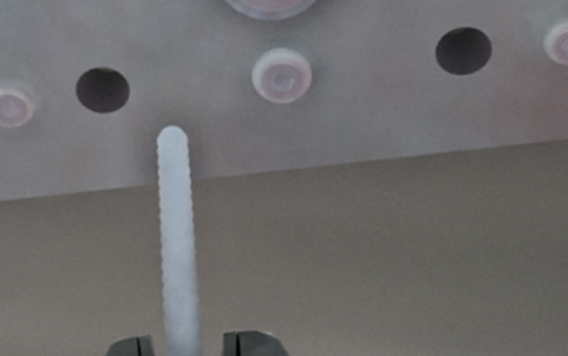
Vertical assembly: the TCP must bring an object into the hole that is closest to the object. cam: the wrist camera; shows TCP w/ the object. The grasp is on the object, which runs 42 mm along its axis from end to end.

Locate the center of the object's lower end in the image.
(172, 136)
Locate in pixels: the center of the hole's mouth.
(102, 90)
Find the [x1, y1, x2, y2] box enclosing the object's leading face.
[156, 123, 187, 149]
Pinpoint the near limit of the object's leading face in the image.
(173, 123)
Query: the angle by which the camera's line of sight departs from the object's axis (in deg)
34
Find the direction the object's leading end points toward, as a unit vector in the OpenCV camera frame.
[-0.02, -0.44, 0.90]
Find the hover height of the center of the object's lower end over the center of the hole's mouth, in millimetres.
8.4
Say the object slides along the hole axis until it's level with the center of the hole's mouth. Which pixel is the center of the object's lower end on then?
(173, 94)
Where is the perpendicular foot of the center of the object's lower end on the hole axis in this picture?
(97, 132)
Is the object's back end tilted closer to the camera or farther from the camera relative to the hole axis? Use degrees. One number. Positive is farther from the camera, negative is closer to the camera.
-1
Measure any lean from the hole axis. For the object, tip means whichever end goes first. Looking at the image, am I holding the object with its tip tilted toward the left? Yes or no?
Yes
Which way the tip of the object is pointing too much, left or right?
It points too much to the left.
